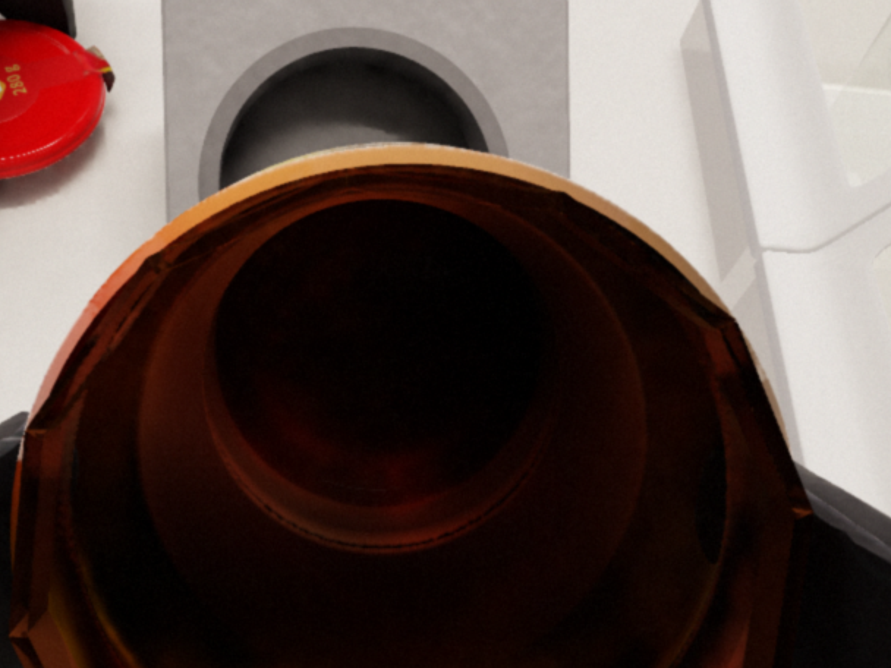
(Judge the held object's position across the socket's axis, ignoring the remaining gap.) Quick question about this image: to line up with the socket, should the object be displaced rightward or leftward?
It should be displaced rightward.

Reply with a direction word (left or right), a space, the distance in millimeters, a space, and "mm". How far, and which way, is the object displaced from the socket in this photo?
left 1.4 mm

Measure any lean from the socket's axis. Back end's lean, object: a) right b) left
b

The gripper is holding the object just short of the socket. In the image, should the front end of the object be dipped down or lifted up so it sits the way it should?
down

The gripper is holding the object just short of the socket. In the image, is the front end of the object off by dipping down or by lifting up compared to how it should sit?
up

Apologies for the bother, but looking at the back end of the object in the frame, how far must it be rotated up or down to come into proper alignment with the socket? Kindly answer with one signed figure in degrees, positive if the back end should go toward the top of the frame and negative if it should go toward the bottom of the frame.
+5°

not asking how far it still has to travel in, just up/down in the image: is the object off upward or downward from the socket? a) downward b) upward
a

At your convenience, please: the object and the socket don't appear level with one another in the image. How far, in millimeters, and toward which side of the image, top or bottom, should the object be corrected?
Toward the top, 37.7 mm
